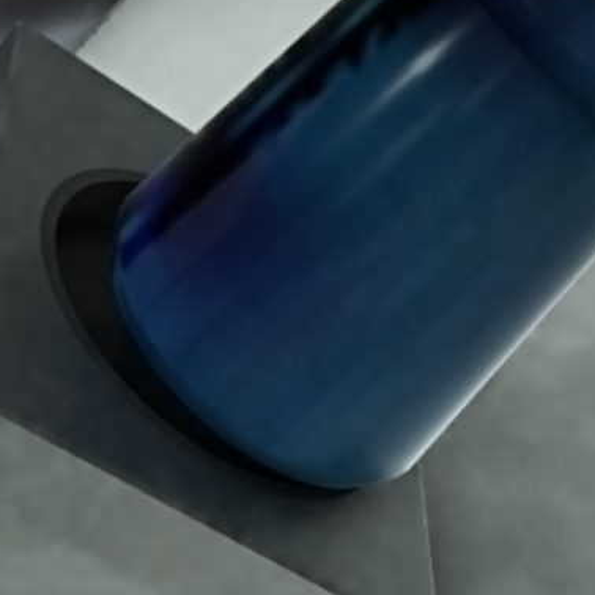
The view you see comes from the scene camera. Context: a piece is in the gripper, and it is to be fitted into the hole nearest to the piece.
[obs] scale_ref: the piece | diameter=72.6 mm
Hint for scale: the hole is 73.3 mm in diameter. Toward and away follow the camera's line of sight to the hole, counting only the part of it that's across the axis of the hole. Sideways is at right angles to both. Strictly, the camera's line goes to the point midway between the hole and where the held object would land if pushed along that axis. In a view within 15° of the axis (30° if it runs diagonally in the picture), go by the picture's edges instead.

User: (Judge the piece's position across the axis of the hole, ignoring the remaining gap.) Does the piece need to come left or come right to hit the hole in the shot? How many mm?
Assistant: Left, 7.3 mm
